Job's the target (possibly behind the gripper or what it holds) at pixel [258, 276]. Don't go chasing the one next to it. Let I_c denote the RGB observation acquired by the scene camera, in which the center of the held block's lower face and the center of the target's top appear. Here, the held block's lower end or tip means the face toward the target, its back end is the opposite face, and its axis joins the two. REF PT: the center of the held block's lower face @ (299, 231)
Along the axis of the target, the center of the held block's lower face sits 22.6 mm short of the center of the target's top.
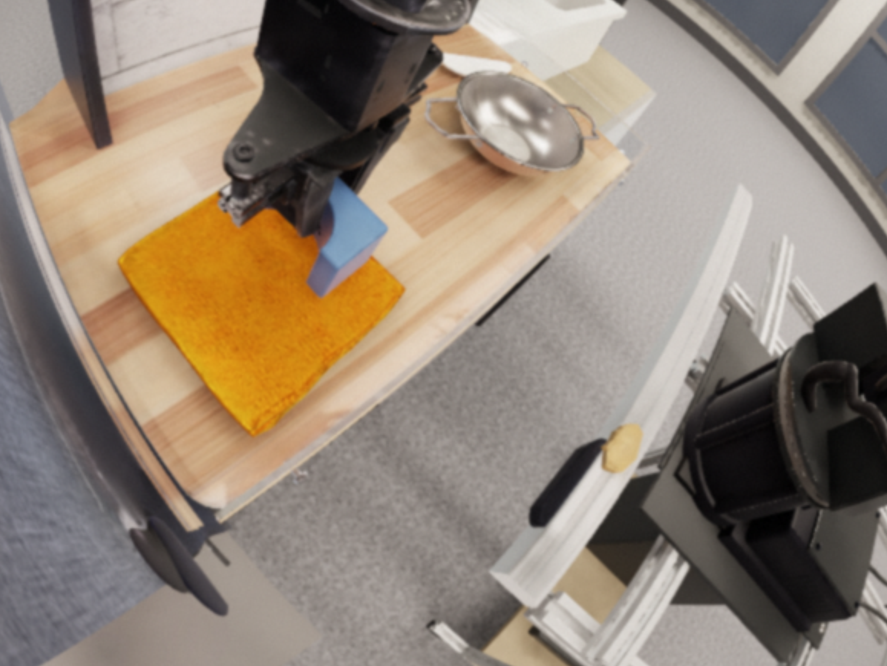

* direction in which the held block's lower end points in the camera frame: [-0.32, 0.49, 0.81]

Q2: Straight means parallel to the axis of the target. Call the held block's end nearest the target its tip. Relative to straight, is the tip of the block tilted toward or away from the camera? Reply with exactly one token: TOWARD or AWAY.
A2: AWAY

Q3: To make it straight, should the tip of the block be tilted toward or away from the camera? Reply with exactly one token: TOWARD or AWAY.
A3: TOWARD

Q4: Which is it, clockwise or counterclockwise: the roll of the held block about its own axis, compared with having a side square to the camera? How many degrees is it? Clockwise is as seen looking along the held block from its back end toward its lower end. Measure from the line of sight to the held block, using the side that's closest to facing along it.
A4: clockwise, 35°
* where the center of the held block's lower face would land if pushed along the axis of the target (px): (295, 257)

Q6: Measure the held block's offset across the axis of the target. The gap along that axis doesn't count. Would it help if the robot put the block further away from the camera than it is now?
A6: No

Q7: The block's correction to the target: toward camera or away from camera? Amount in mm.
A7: Toward camera, 12.0 mm.

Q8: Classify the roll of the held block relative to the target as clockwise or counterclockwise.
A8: clockwise

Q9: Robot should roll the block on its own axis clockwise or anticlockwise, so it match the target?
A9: anticlockwise
